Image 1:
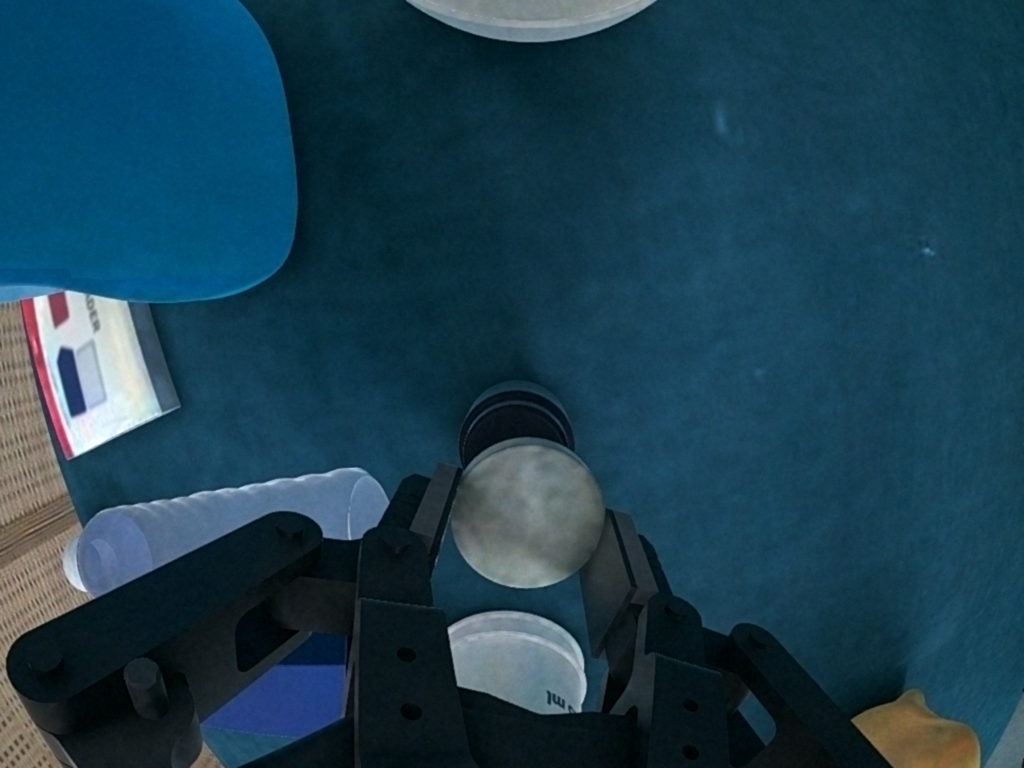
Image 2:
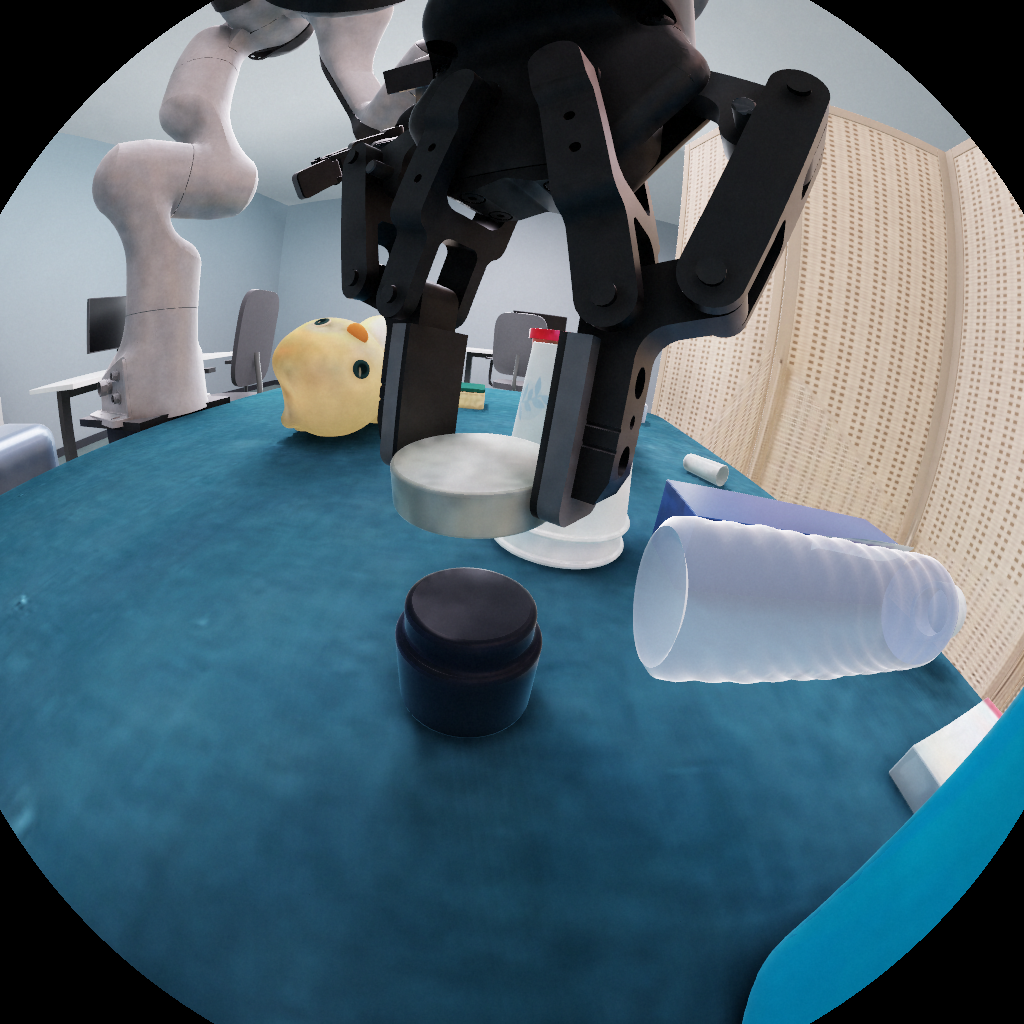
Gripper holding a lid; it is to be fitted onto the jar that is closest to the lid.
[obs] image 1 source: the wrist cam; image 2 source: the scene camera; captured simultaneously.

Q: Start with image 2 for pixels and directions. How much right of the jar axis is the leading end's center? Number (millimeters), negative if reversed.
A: -1
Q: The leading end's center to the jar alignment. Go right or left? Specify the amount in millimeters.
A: 1 mm right
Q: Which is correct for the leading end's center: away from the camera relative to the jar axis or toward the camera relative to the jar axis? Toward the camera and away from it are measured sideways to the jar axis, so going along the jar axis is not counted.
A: Away
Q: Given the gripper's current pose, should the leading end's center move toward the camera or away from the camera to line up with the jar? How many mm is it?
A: 7 mm toward
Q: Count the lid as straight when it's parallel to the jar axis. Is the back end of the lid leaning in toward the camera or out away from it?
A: toward
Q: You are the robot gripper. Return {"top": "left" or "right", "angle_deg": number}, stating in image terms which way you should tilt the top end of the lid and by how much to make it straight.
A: {"top": "right", "angle_deg": 4}
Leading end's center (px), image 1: [526, 507]
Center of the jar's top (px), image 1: [516, 458]
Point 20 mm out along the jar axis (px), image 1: [515, 480]
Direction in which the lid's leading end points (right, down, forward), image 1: [-0.02, -0.09, 1.00]
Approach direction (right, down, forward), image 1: [0.02, -0.17, 0.99]
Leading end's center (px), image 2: [475, 496]
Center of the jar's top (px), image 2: [471, 600]
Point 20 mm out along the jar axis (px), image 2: [477, 531]
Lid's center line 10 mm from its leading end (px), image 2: [476, 458]
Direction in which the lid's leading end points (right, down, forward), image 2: [-0.06, 0.88, 0.47]
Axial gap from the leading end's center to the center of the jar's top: 26 mm
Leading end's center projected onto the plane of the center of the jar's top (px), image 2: [468, 585]
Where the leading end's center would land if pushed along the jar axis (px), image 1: [526, 475]
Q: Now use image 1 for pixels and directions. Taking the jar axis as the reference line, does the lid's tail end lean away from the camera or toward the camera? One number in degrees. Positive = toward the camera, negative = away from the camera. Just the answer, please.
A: +5
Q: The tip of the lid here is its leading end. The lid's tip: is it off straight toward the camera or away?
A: Away, by 5°.
